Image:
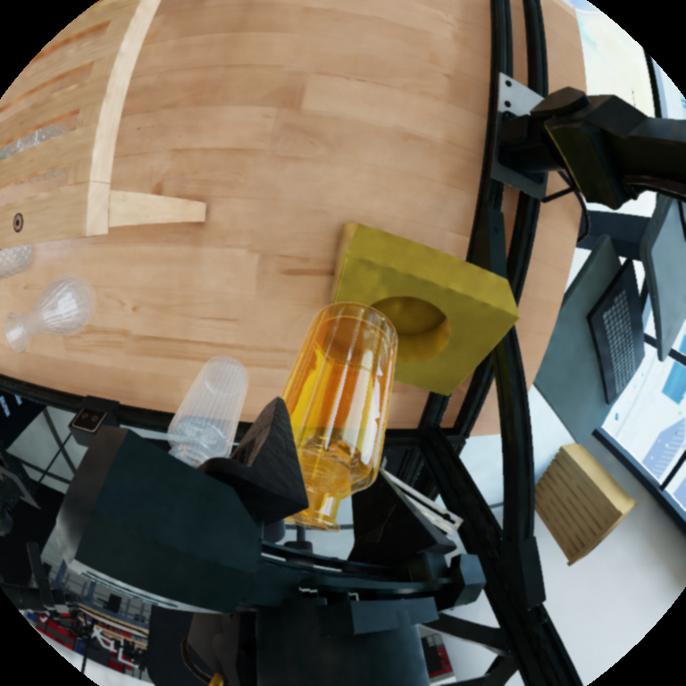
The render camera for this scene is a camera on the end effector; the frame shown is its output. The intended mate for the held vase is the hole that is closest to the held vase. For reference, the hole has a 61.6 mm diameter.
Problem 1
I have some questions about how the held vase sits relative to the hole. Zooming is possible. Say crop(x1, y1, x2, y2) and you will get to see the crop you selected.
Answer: crop(170, 240, 490, 560)
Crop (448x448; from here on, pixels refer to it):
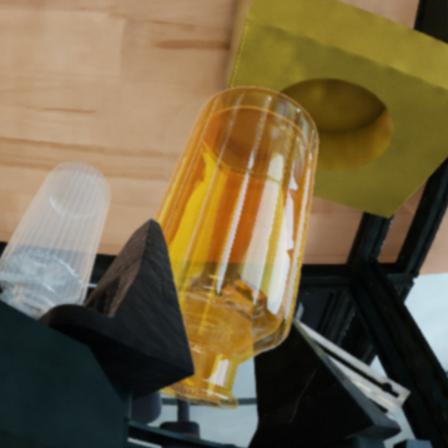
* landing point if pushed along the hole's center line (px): x=258, y=130
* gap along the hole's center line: 0.8 mm
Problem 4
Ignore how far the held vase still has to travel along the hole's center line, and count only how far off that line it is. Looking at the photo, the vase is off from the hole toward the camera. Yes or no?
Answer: No
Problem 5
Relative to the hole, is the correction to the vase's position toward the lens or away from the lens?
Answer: Toward the lens
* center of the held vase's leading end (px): x=257, y=131
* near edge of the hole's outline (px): x=341, y=79
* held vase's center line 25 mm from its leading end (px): x=247, y=170
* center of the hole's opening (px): x=327, y=129
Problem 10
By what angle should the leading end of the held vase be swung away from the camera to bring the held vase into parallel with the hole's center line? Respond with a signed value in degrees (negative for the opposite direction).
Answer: -1
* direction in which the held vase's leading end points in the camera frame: [0.22, -0.73, 0.65]
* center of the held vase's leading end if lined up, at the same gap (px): x=327, y=131
